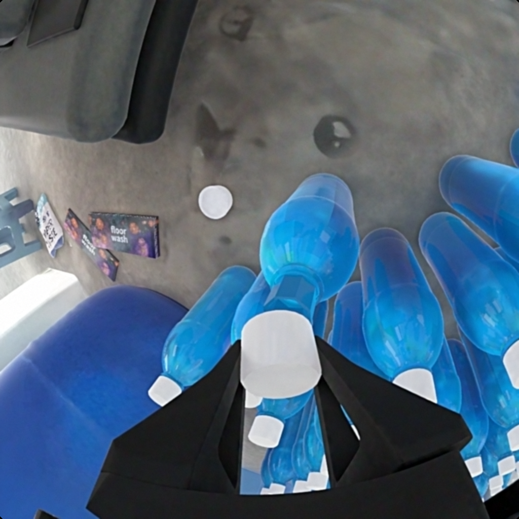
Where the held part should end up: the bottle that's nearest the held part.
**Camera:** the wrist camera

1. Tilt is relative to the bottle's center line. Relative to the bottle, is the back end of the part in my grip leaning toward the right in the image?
Yes
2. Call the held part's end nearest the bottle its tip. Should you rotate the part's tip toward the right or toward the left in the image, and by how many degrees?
Toward the right, 20°
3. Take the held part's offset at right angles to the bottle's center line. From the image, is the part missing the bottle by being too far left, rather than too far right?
Yes
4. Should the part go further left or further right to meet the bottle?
right
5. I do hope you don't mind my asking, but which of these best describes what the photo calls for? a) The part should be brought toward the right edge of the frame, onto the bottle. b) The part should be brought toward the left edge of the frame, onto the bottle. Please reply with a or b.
a
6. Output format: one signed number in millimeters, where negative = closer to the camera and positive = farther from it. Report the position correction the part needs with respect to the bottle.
4
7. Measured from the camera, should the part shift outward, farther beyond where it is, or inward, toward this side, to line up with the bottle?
Outward
